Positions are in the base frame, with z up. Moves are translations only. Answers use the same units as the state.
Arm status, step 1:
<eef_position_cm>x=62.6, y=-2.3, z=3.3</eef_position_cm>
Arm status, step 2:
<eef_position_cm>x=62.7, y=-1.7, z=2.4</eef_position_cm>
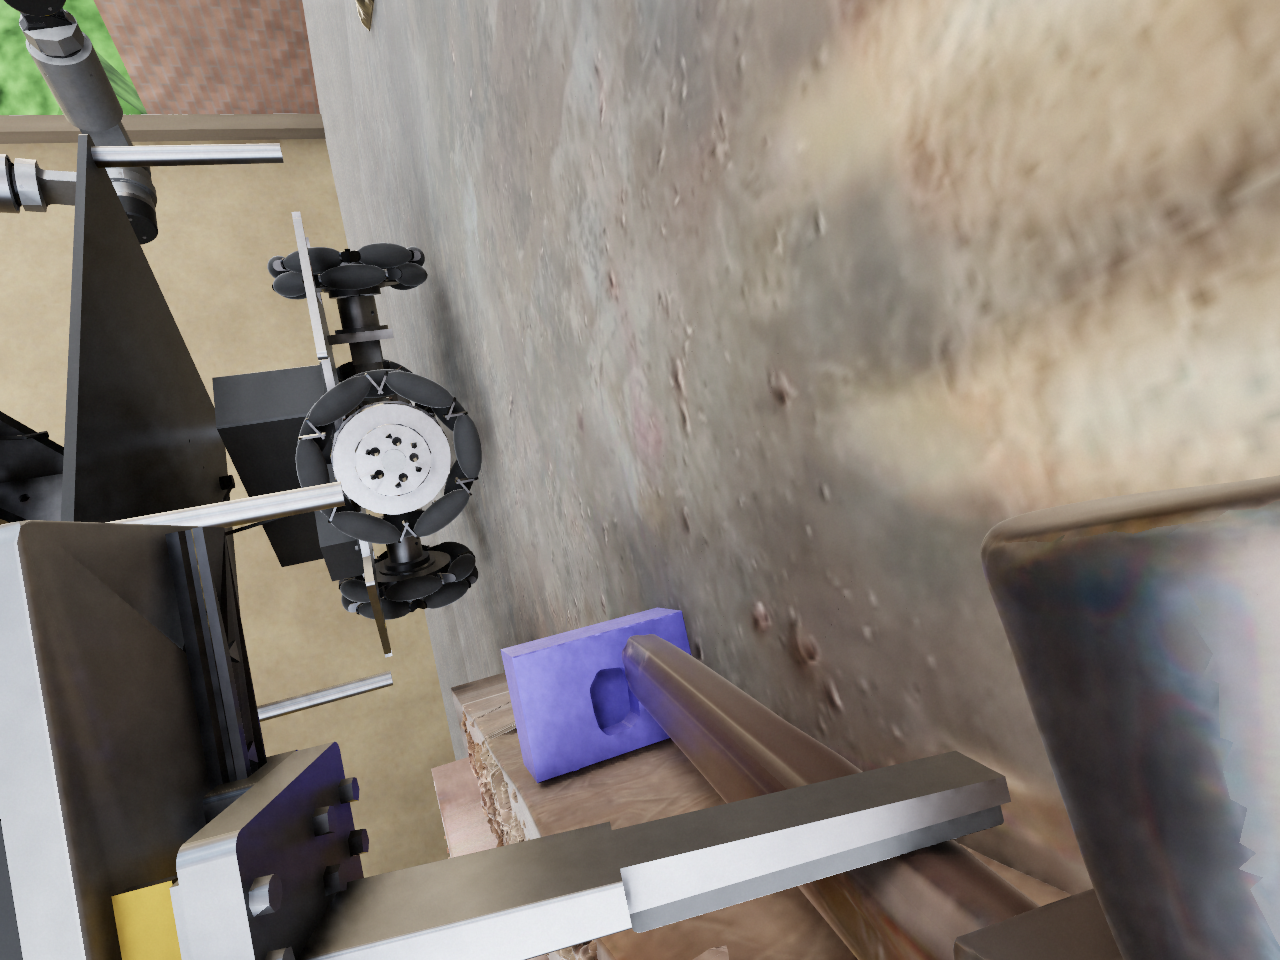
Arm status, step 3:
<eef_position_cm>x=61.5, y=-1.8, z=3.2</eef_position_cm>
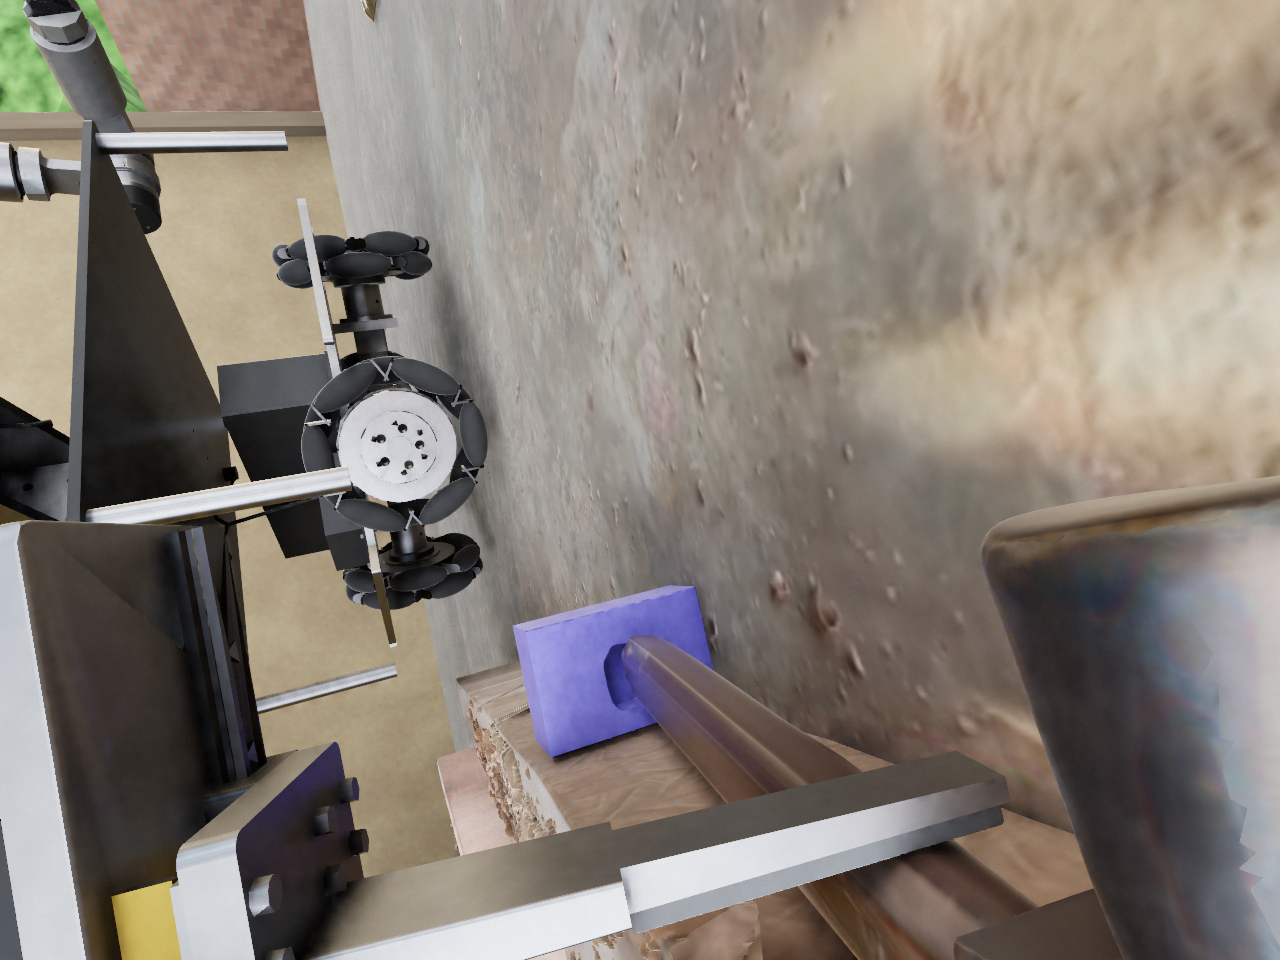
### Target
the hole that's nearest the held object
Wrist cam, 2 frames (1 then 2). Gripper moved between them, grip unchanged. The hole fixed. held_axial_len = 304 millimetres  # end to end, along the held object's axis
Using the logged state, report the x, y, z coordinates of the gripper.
x=61.5, y=-1.8, z=3.2

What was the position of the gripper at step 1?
x=62.6, y=-2.3, z=3.3
